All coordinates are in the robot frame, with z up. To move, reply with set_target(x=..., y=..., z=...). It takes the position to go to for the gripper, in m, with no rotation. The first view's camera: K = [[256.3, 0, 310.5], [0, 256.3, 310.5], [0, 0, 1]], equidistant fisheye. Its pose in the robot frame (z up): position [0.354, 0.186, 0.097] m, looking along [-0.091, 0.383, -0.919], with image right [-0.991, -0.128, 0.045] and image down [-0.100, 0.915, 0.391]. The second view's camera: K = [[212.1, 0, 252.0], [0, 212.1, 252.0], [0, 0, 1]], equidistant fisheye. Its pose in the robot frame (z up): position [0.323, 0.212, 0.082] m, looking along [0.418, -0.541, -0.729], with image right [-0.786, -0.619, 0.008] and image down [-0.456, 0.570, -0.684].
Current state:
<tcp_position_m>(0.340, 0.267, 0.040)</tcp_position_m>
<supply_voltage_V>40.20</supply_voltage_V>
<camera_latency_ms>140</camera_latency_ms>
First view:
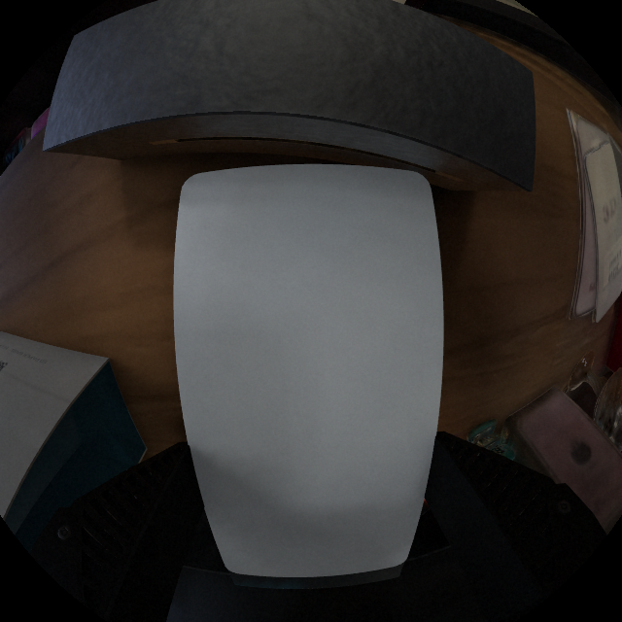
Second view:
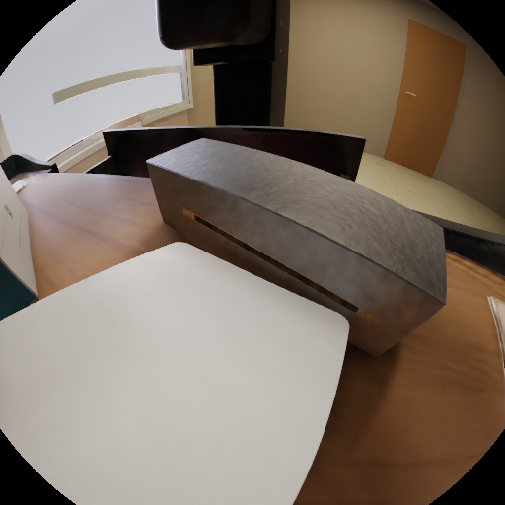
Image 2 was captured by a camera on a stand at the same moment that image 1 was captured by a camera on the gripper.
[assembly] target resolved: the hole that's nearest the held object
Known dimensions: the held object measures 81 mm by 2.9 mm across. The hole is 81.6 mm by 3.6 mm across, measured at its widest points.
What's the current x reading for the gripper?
0.340 m
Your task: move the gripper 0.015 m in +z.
set_target(x=0.340, y=0.267, z=0.055)
